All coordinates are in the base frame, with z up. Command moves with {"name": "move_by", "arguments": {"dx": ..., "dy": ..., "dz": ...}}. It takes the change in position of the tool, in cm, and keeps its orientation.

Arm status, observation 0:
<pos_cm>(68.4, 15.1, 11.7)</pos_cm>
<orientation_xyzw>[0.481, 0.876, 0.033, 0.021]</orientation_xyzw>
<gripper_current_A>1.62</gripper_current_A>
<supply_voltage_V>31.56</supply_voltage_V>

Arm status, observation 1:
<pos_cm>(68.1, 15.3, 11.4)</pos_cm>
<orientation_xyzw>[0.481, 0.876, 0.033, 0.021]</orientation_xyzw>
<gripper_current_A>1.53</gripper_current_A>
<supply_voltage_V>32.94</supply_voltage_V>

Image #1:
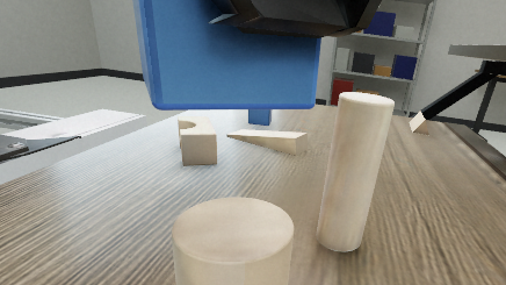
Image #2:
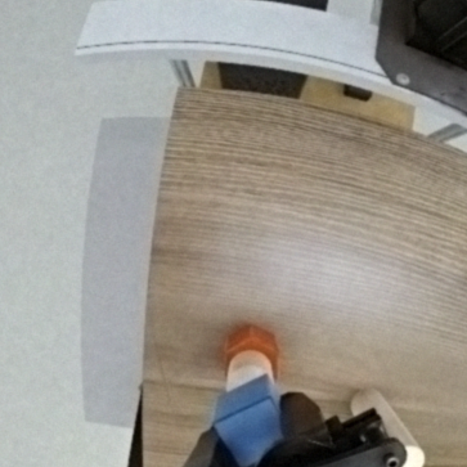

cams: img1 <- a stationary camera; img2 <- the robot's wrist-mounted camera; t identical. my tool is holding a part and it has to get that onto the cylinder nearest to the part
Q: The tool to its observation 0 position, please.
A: {"name": "move_by", "arguments": {"dx": 0.3, "dy": -0.2, "dz": 0.3}}

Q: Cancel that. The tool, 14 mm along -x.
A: {"name": "move_by", "arguments": {"dx": -1.4, "dy": 0.0, "dz": 0.0}}
